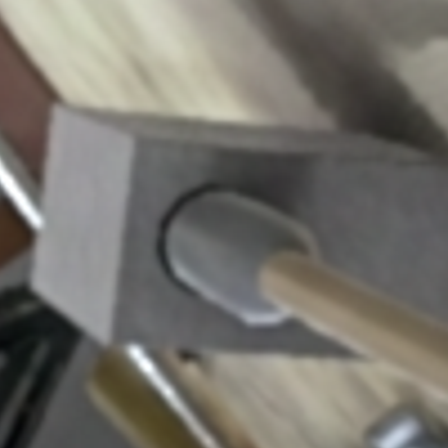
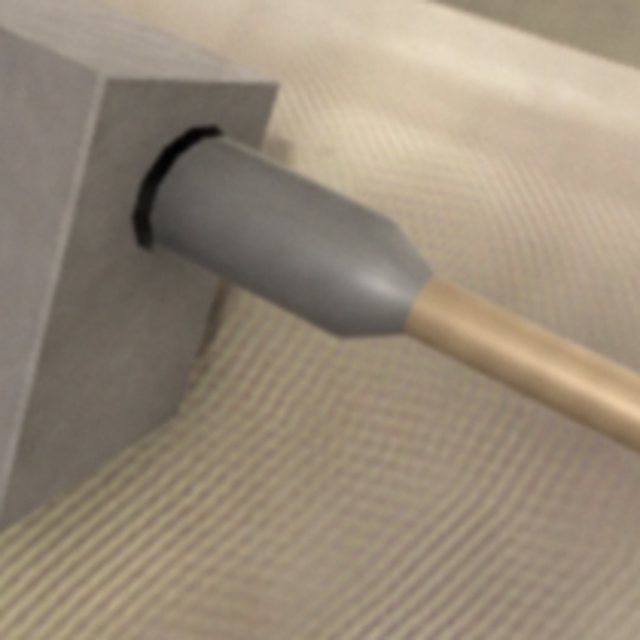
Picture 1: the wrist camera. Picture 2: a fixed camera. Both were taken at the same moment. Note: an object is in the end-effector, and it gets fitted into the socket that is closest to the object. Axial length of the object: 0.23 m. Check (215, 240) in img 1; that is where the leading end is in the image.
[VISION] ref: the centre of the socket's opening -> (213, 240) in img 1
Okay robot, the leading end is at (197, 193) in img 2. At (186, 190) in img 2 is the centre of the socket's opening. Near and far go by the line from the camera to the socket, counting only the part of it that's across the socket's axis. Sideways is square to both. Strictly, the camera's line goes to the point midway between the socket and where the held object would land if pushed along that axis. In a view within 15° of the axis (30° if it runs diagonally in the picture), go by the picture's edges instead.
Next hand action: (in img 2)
It's lined up and straight, so slide it straight in.
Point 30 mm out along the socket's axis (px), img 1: (286, 278)
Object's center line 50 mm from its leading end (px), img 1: (351, 312)
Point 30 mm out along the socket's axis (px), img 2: (427, 306)
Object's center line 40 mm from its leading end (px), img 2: (524, 357)
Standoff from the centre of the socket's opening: 1.3 mm
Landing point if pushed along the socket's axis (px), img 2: (187, 189)
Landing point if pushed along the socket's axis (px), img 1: (212, 239)
